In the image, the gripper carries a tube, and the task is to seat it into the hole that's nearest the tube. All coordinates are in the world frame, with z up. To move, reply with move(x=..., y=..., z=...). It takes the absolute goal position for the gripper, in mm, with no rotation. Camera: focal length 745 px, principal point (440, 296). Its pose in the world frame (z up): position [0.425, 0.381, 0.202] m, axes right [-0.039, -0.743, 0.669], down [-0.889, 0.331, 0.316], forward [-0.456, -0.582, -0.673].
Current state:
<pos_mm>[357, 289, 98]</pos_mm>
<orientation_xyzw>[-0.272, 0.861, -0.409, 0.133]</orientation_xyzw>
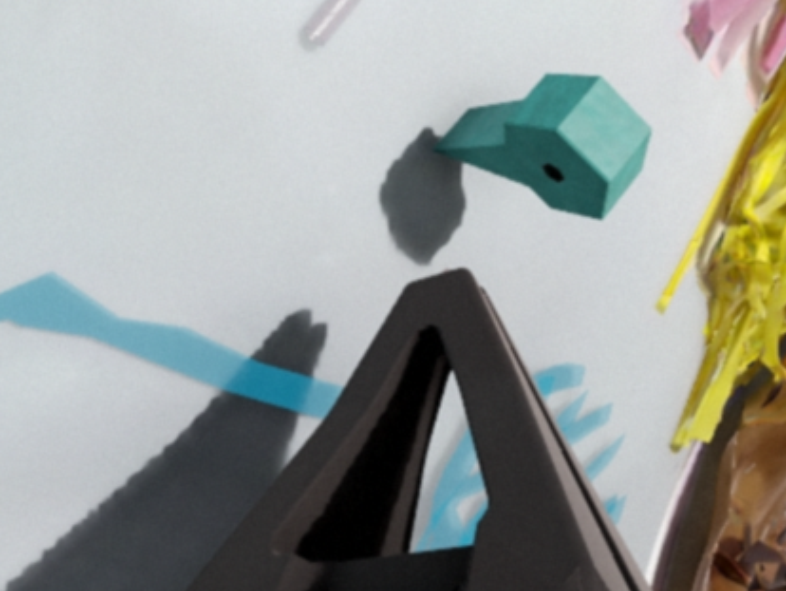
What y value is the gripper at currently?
289
